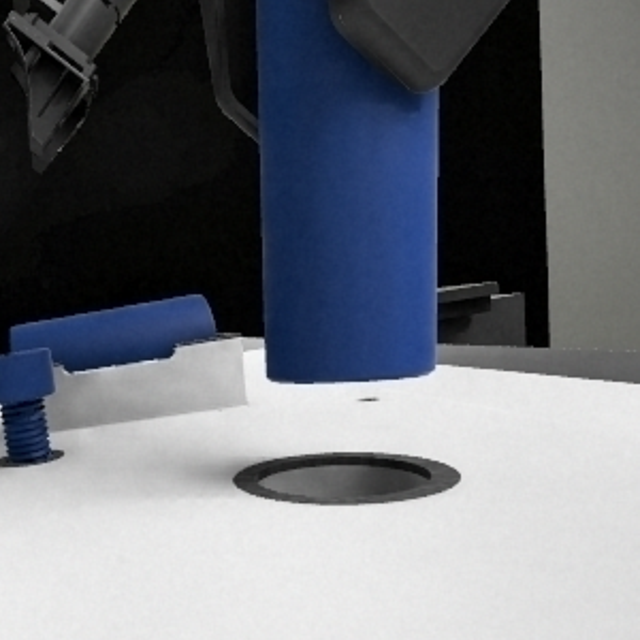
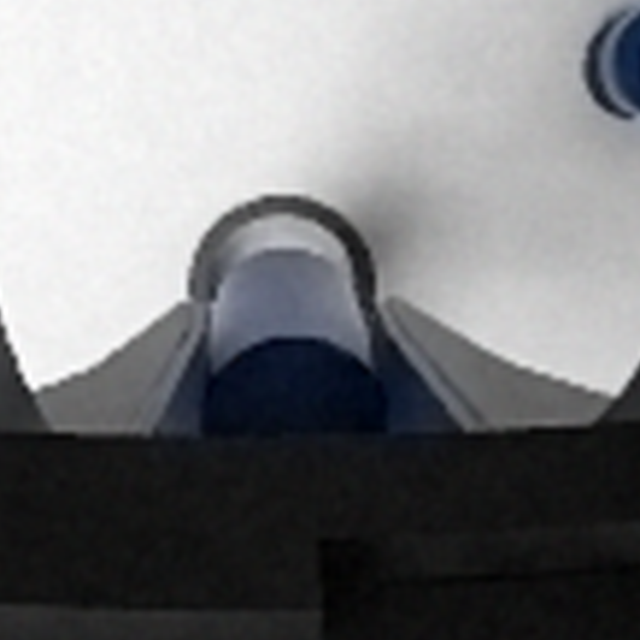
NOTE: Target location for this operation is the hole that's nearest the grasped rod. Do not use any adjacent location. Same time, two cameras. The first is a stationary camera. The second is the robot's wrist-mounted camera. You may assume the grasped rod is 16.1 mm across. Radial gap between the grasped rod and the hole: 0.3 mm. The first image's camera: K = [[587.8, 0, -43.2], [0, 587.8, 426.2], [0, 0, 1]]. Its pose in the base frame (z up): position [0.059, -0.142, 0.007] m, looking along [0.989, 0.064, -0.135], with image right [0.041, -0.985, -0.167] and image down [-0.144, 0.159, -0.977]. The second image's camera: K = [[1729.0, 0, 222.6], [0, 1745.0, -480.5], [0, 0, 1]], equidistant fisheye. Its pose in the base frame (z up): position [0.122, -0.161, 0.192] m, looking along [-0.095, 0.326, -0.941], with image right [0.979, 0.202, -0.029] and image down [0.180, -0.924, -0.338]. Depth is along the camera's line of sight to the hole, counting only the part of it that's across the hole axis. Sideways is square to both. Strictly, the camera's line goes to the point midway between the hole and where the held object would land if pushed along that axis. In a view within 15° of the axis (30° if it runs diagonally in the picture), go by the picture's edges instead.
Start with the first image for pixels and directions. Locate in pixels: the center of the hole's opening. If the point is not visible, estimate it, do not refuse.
[336, 475]

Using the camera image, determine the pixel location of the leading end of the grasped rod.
[345, 377]

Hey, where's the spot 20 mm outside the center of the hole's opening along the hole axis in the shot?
[322, 301]

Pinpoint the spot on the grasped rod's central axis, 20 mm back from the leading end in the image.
[343, 196]

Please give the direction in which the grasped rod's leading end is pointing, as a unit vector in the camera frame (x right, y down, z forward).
[0.09, 0.99, 0.12]

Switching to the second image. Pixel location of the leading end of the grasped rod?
[285, 316]

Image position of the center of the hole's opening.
[281, 286]

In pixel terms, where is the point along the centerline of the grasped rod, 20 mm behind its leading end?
[288, 354]

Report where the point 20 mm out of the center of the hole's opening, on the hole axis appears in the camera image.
[282, 303]

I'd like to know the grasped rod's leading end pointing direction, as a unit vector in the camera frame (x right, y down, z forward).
[0.02, 0.26, 0.97]

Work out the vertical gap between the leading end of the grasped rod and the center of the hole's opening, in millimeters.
11

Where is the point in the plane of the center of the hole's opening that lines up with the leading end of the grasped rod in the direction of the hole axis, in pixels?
[284, 306]

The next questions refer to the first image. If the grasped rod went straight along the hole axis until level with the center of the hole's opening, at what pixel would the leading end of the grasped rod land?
[352, 470]

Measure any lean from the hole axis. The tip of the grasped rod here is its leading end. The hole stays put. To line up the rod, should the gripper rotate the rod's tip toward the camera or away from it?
Rotate the tip 3° away from the camera.

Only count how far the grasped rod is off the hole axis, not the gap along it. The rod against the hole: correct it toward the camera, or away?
toward the camera

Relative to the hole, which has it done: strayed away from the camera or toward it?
away

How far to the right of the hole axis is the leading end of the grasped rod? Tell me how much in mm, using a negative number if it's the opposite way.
2

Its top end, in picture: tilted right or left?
right

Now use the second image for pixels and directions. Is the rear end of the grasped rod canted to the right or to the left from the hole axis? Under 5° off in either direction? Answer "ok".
ok
